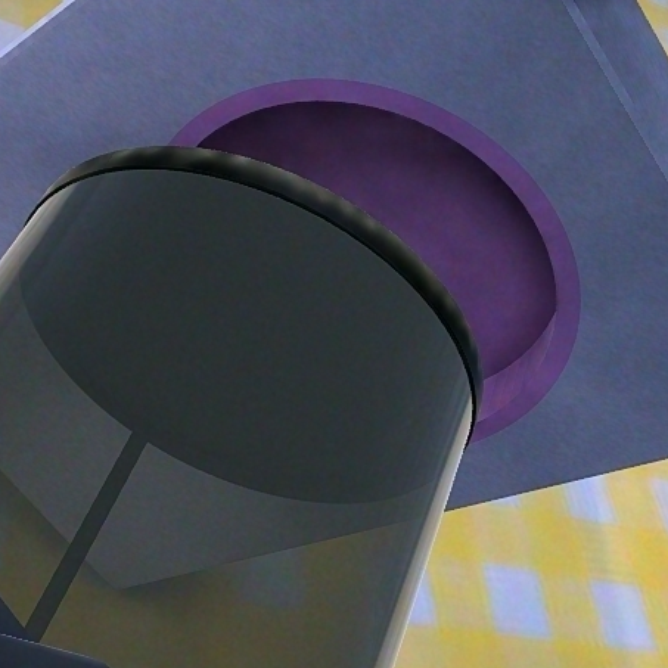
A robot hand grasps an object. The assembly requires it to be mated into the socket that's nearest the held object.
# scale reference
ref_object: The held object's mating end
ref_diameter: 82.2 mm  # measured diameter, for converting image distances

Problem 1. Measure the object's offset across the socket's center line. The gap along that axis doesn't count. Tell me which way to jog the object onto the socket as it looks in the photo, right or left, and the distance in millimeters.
Right, 13 millimeters
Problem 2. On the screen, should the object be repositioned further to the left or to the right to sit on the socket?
It should be repositioned further to the right.
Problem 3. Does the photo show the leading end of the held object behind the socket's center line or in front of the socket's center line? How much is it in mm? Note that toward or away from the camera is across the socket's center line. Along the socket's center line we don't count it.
15 mm in front
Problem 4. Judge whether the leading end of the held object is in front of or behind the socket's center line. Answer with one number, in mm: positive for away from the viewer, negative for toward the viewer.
-15
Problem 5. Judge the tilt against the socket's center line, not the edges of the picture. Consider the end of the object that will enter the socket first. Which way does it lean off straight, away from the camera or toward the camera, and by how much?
Toward the camera, 10°
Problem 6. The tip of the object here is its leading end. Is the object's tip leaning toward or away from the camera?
It's leaning toward the camera.
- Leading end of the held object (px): (243, 336)
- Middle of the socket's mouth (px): (344, 288)
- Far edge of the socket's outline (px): (276, 411)
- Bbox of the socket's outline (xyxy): [156, 100, 556, 439]
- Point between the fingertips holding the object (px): (130, 604)
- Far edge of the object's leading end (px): (193, 444)
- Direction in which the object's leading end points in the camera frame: [0.39, -0.73, 0.56]
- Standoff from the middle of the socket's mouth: 42 mm
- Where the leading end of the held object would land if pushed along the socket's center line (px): (315, 207)
